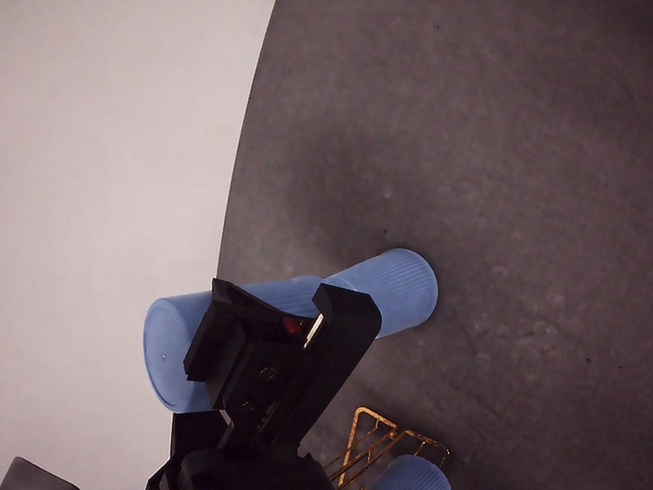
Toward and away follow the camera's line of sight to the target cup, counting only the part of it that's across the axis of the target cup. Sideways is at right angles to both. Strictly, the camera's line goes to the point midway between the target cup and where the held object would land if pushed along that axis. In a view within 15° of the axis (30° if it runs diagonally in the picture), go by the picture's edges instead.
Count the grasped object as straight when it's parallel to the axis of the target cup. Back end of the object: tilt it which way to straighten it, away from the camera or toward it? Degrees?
Away from the camera, 6.9°
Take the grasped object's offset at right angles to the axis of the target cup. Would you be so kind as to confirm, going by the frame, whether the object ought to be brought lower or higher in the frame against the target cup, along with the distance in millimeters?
Higher, 8.5 mm
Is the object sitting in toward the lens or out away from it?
in
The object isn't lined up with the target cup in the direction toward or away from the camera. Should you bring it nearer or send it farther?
Farther
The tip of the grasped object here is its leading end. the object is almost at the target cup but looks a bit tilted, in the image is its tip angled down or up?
its tip is angled down.
